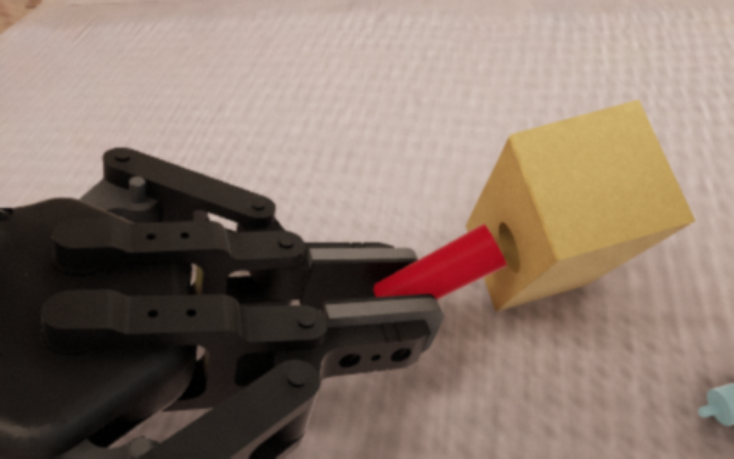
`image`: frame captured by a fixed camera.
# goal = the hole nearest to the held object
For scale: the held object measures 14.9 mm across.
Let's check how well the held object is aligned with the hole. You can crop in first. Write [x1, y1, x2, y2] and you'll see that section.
[320, 110, 550, 340]
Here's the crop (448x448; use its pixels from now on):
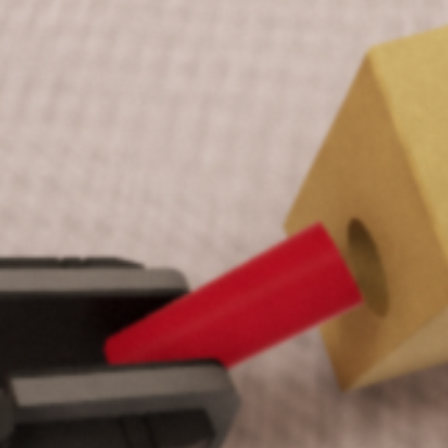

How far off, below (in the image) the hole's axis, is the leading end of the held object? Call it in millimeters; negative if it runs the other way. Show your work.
Leading end at (341, 261), hole at (367, 268)
Gap along the axis ≈ 4.0 mm
Pushed straight in, it lands at (365, 254)
Its miss has a component of 13.5 px toward the top of the picture
Scale that way ≈ 6.26 px/mm
Offset = 13.5 / 6.26 = 2.2 mm
=> -2.2

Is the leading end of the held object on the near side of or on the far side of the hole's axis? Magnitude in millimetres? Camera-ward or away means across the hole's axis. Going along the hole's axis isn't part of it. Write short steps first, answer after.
Leading end at (341, 261), hole at (367, 268)
Gap along the axis ≈ 4.0 mm
Pushed straight in, it lands at (365, 254)
Its miss has a component of 1.5 px to the near side
Scale that way ≈ 1.77 px/mm
Offset = 1.5 / 1.77 = 0.8 mm
=> 0.8 mm to the near side

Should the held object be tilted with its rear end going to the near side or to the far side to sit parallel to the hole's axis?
Near side

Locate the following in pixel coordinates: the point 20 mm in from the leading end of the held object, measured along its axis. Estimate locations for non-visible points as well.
(230, 319)

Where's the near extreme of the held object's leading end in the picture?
(344, 262)

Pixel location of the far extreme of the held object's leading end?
(337, 260)

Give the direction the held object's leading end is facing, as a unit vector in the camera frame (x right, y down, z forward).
[0.87, -0.47, -0.12]

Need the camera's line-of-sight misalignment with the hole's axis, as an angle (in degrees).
74

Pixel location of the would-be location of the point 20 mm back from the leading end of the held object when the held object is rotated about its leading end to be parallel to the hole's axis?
(222, 295)
